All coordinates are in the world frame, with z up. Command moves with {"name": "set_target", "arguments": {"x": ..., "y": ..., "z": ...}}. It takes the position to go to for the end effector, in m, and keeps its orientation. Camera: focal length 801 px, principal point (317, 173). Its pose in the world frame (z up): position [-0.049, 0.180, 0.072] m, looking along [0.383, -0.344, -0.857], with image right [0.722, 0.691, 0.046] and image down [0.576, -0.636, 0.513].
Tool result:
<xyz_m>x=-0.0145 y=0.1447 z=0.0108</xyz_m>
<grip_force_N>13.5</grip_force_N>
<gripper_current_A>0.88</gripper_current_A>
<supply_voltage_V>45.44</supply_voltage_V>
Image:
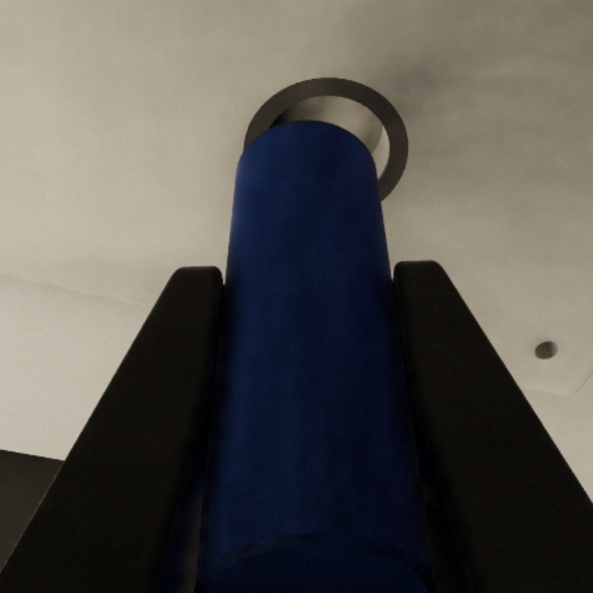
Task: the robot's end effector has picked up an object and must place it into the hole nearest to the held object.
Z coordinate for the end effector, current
0.0108 m

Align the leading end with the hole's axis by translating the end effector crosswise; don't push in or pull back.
{"name": "set_target", "arguments": {"x": -0.0092, "y": 0.1436, "z": 0.0108}}

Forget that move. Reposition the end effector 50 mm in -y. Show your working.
Now at x=-0.0145 y=0.1447 z=0.0108
Move by x=0.0000 y=-0.0500 z=0.0000
x: -0.0145 + 0.0000 = -0.0145
y: 0.1447 - 0.0500 = 0.0947
z: 0.0108 + 0.0000 = 0.0108
Answer: {"name": "set_target", "arguments": {"x": -0.0145, "y": 0.0947, "z": 0.0108}}
